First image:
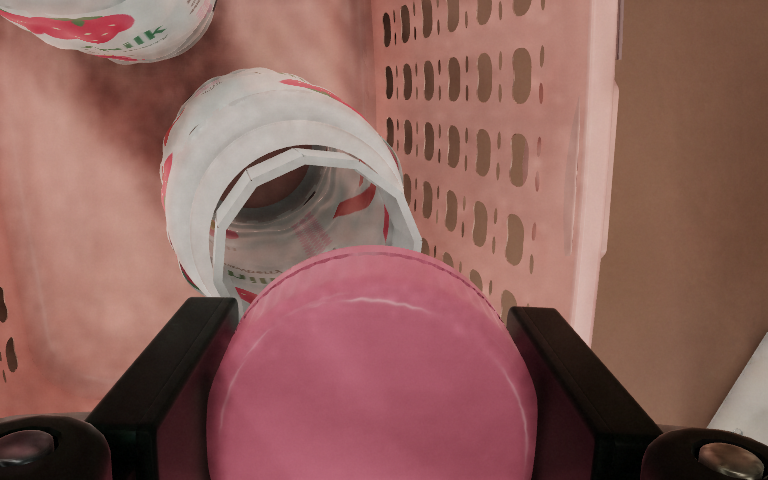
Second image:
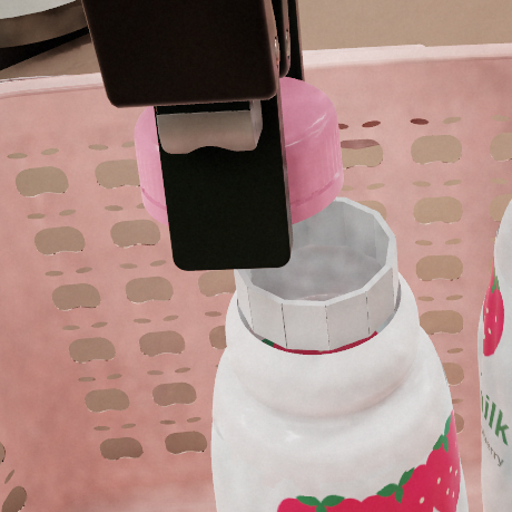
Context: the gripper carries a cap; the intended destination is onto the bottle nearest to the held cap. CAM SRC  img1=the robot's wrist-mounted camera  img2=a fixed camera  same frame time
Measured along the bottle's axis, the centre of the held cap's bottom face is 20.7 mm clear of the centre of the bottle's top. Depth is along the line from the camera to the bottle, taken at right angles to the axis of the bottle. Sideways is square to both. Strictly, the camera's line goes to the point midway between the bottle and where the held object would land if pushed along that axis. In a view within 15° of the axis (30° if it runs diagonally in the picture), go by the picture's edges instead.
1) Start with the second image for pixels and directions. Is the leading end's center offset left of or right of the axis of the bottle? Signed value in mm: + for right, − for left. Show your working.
Leading end at x=243, y=185, bottle at x=314, y=248
Gap along the axis ≈ 20.7 mm
Pushed straight on, it lands at x=253, y=262
Its miss has a component of 61.7 px left
Scale that way ≈ 4.81 px/mm
Offset = 61.7 / 4.81 = 12.8 mm
Answer: -12.8

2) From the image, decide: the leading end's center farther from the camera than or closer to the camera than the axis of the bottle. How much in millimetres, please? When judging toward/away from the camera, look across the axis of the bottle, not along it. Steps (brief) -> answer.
The second image: leading end at x=243, y=185, bottle at x=314, y=248
The first image: leading end at x=371, y=385, bottle at x=321, y=261
Let g be the gap along the axis, d the offset away from the second image's camera, and s the offset to the right in the second image
s ≈ -12.8 mm
In the second image it looks 13.8 mm out along the axis: 0.75 g + 0.66 d + 0.02 s = 13.8
In the first image it looks -2.8 mm across the axis (right is positive): -0.93 d + 0.37 s = -2.8
Solving: g = 20.6 mm, d = -2.1 mm
Answer: closer, 2.1 mm

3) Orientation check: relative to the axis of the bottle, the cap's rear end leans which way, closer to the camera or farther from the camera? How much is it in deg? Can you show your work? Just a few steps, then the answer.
If it were straight, the cap would be seen about 51° from end-on
It's seen about 63° from end-on
Its rear end leans 63 - 51 = 12° farther from the camera, so its leading end points closer to the camera
Answer: farther, 12°
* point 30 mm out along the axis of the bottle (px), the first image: x=359, y=325
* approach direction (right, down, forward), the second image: [0.05, 0.76, 0.65]
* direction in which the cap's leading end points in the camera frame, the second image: [0.06, 0.87, 0.48]
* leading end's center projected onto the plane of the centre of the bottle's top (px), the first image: x=344, y=332
